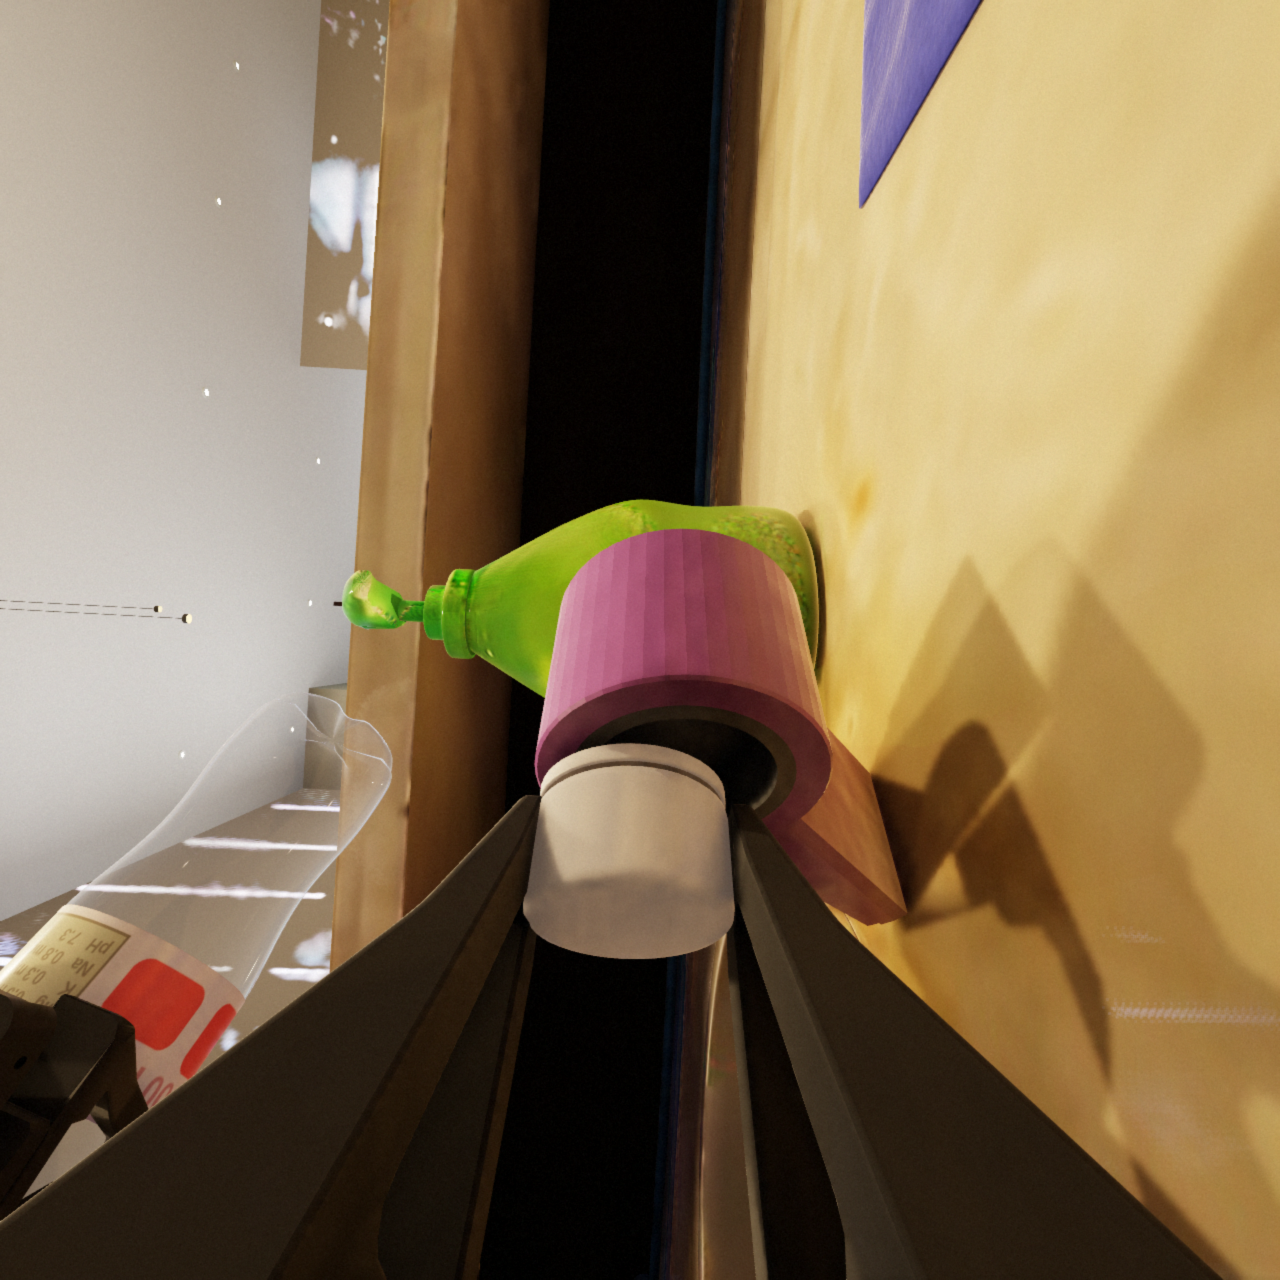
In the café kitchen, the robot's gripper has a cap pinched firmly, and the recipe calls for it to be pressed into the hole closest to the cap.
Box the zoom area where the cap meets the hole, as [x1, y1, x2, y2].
[420, 550, 880, 1010]
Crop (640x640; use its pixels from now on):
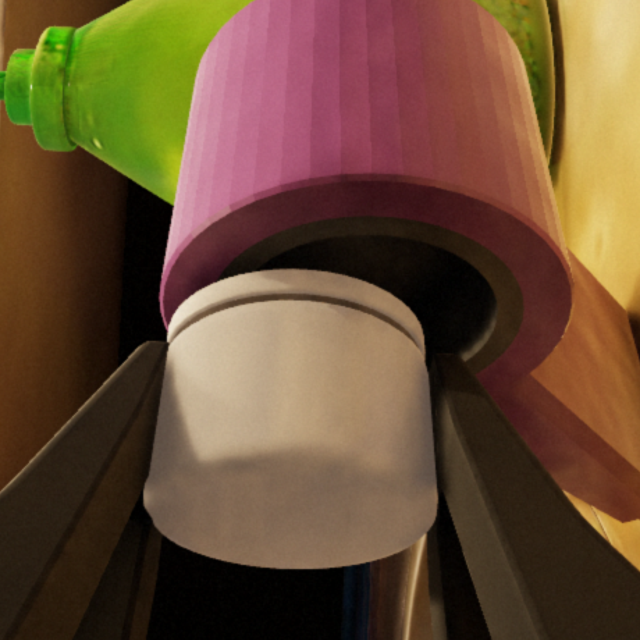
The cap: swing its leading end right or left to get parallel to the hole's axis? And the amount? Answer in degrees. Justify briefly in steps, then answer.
Leading end at (295, 341)
20 mm back along its center line: (290, 508)
If it were straight, that would be at (289, 504)
The difference has a component of 0.4 px right
At about 9.5 px/mm, that's 0.4 / 9.5 = 0.0 mm
Its back end leans asin(0.0 / 20) = 0° that way
Final answer: 0 deg
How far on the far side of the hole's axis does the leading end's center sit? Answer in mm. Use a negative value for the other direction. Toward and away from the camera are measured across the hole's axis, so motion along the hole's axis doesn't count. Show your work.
Leading end at (295, 341), hole at (365, 318)
Gap along the axis ≈ 2.4 mm
Pushed straight in, it lands at (296, 324)
Its miss has a component of 6.1 px away from the camera
Scale that way ≈ 4.78 px/mm
Offset = 6.1 / 4.78 = 1.3 mm
Final answer: 1.3
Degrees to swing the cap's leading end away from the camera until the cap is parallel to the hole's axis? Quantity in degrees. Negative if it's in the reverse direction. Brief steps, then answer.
Leading end at (295, 341)
20 mm back along its center line: (290, 508)
If it were straight, that would be at (289, 504)
The difference has a component of 4.4 px away from the camera
At about 4.24 px/mm, that's 4.4 / 4.24 = 1.0 mm
Its back end leans asin(1.0 / 20) = 3° that way, so its leading end points towards the camera
Final answer: 3
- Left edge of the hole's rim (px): (234, 317)
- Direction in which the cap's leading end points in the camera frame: [0.02, -0.72, 0.69]
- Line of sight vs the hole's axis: 55 deg
